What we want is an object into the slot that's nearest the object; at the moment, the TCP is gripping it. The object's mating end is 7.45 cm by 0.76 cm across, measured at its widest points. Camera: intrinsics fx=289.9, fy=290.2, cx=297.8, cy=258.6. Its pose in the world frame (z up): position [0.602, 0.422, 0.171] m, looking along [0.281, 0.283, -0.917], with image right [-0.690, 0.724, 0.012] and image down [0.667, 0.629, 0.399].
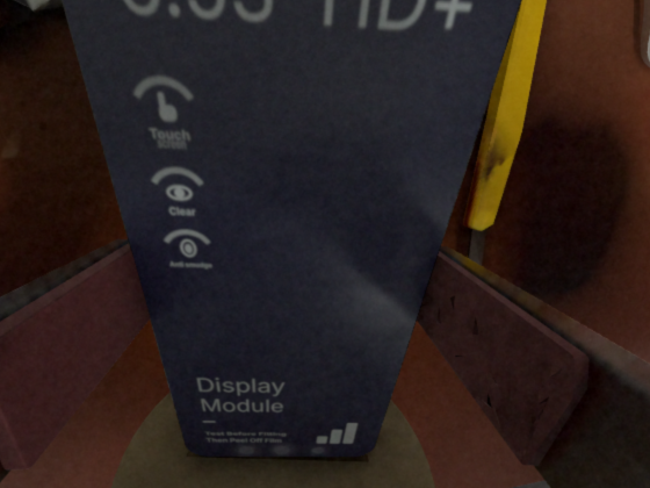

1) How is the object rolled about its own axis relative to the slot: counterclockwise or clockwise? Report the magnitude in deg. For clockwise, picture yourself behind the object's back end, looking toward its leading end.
1° counterclockwise

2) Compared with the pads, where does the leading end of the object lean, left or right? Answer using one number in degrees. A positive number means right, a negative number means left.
0

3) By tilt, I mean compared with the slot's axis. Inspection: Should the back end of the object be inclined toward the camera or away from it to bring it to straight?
The back end should be inclined 7° away from the camera.

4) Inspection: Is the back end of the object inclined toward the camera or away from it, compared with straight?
The back end is inclined 7° toward the camera.

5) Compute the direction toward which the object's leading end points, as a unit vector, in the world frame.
[0.75, 0.65, -0.12]

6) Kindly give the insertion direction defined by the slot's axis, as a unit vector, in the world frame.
[0.76, 0.65, 0.00]

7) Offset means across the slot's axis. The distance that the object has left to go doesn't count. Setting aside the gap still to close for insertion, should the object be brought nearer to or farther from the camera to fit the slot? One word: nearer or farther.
farther

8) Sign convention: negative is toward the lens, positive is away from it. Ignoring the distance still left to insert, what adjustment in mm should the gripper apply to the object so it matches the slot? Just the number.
2
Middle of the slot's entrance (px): (279, 449)
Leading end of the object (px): (281, 448)
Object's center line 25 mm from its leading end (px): (282, 411)
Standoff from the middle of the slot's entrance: 0.004 m
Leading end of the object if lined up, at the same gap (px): (279, 443)
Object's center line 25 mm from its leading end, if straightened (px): (283, 404)
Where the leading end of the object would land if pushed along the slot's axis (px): (280, 453)
